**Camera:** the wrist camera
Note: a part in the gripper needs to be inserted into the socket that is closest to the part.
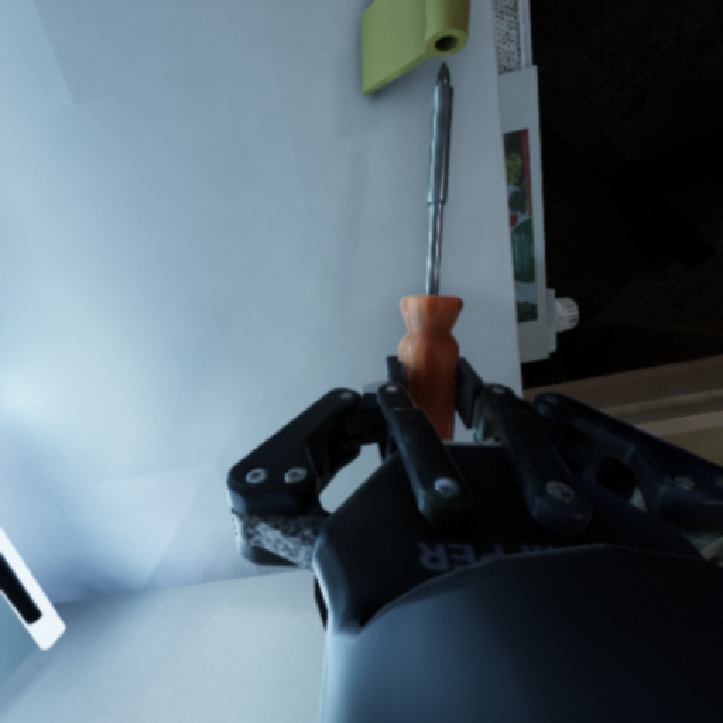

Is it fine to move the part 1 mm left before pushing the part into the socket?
No. That move goes the wrong way. Swing the part's tail end 7° away from the camera, pivoting on its leading end. Shift the part 1 mm right. Then push it straight in.
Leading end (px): (444, 62)
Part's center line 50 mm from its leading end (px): (437, 183)
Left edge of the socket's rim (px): (434, 45)
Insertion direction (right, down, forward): [-0.02, -0.96, -0.28]
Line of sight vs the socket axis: 62°
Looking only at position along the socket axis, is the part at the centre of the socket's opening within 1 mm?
No
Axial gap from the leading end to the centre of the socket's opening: 6 mm
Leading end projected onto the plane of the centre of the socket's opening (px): (445, 44)
